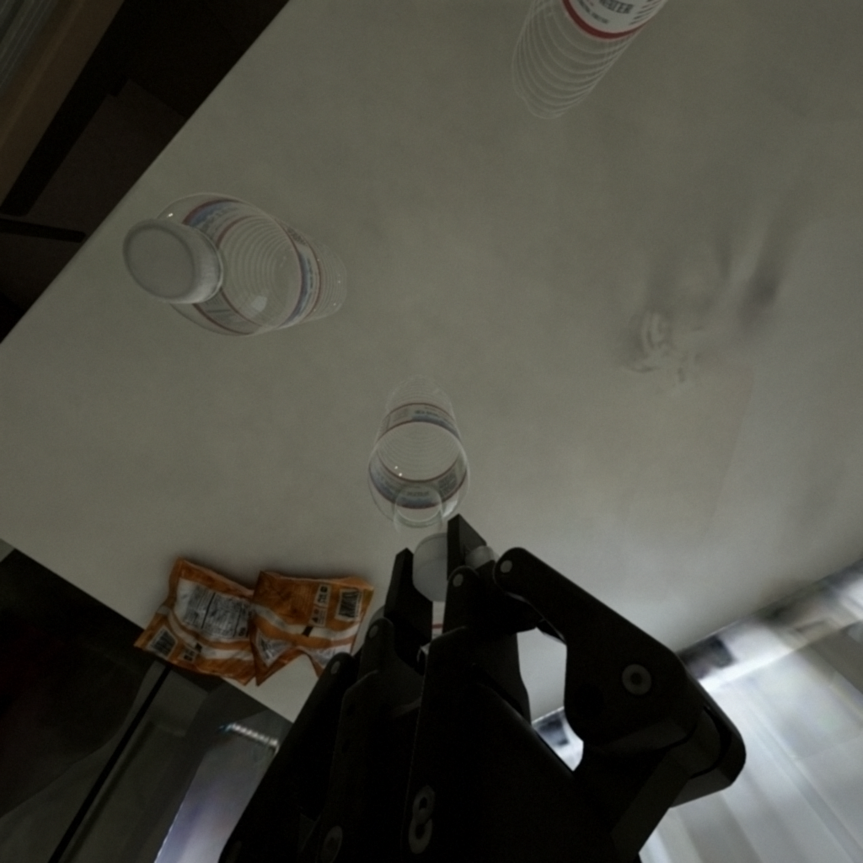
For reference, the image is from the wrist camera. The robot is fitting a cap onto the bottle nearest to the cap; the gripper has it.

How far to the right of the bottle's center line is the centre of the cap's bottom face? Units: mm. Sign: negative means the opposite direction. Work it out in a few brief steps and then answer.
Leading end at [443, 556], bottle at [418, 505]
Gap along the axis ≈ 25.6 mm
Pushed straight on, it lands at [440, 523]
Its miss has a component of 20.8 px right
Scale that way ≈ 1.86 px/mm
Offset = 20.8 / 1.86 = 11.2 mm
=> 11.2
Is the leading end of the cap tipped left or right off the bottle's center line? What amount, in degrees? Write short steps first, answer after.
Leading end at [443, 556]
10 mm back along its center line: [443, 572]
If it were straight, that would be at [444, 572]
The difference has a component of 0.9 px left
At about 2.23 px/mm, that's 0.9 / 2.23 = 0.4 mm
Its back end leans asin(0.4 / 10) = 2° that way, so its leading end points right
=> 2 deg right
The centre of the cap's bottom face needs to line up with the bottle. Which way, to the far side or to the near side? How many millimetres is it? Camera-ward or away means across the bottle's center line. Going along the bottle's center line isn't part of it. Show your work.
Leading end at [443, 556], bottle at [418, 505]
Gap along the axis ≈ 25.6 mm
Pushed straight on, it lands at [440, 523]
Its miss has a component of 19.3 px to the far side
Scale that way ≈ 1.57 px/mm
Offset = 19.3 / 1.57 = 12.3 mm
=> 12.3 mm to the near side
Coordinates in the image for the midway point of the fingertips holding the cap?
[439, 546]
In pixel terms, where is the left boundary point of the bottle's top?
[390, 506]
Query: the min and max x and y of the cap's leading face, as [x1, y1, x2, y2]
[413, 532, 472, 578]
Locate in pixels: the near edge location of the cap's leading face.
[442, 532]
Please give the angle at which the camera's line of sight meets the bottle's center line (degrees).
33
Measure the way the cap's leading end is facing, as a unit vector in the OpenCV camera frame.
[0.01, -0.39, 0.92]
